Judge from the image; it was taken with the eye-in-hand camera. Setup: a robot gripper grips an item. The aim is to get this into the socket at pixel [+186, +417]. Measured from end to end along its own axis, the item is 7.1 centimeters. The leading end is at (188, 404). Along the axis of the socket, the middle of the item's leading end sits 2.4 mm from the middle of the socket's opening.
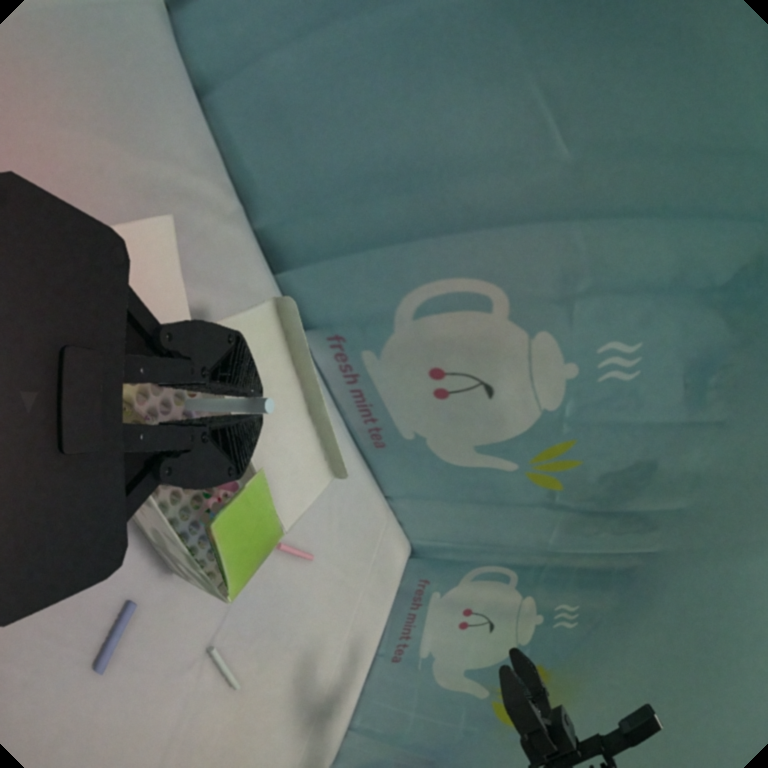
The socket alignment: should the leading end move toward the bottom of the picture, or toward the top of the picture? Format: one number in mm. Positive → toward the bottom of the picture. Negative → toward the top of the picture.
8.7
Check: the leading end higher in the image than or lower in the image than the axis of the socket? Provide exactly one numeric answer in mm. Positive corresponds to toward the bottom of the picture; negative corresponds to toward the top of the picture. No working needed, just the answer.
-8.7
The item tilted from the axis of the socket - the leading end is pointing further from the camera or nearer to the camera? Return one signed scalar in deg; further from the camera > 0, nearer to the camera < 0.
-5.3
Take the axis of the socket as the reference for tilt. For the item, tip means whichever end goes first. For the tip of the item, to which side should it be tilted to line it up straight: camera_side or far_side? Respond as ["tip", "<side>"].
["tip", "far_side"]
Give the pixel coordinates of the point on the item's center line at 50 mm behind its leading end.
(242, 405)
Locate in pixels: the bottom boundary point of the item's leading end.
(188, 410)
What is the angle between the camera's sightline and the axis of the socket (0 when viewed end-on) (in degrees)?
33.8°
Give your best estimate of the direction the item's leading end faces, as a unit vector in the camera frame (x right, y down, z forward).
[-0.94, 0.03, 0.34]
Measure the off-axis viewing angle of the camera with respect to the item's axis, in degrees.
39.3°
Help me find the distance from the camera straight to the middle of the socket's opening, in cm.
25.3 cm
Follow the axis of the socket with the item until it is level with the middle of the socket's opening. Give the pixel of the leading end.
(186, 404)
